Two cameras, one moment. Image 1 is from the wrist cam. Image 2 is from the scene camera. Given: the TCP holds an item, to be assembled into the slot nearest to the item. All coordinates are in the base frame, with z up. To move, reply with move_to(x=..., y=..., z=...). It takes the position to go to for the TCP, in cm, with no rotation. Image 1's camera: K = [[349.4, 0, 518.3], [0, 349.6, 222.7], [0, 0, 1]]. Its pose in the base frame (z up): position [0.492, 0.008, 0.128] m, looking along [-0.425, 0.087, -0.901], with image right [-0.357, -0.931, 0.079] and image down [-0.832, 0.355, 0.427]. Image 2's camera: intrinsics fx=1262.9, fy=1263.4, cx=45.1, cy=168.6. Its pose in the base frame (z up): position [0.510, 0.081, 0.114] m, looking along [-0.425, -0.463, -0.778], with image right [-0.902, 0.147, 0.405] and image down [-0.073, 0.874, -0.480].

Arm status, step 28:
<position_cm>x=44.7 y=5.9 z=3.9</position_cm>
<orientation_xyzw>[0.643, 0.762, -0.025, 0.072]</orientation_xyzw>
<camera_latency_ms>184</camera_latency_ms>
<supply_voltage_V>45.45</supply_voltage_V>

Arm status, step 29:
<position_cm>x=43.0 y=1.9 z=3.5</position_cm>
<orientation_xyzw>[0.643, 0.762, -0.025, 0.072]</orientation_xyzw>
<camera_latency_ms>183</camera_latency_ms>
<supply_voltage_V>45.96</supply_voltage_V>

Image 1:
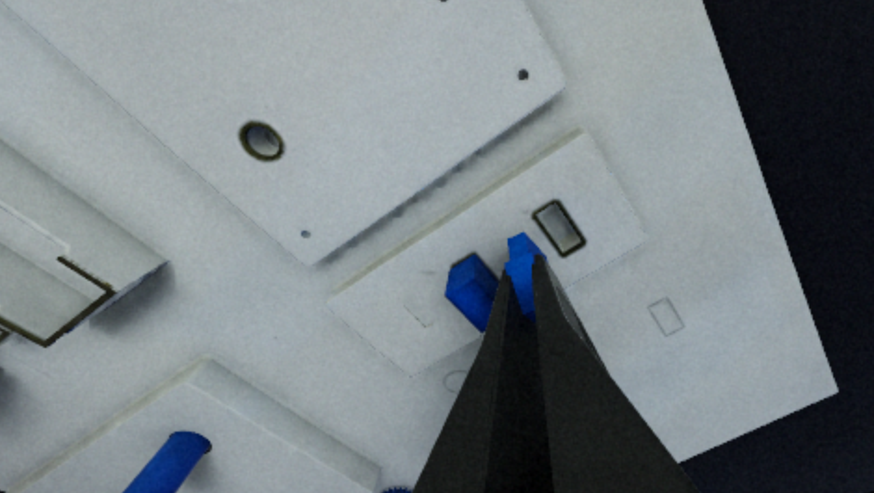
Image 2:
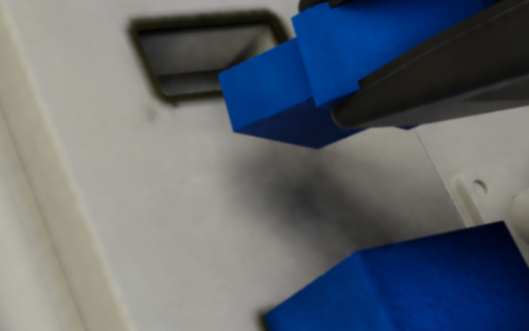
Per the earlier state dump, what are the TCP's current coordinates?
x=43.0 y=1.9 z=3.5
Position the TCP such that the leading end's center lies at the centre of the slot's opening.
move_to(x=42.8, y=0.6, z=2.7)
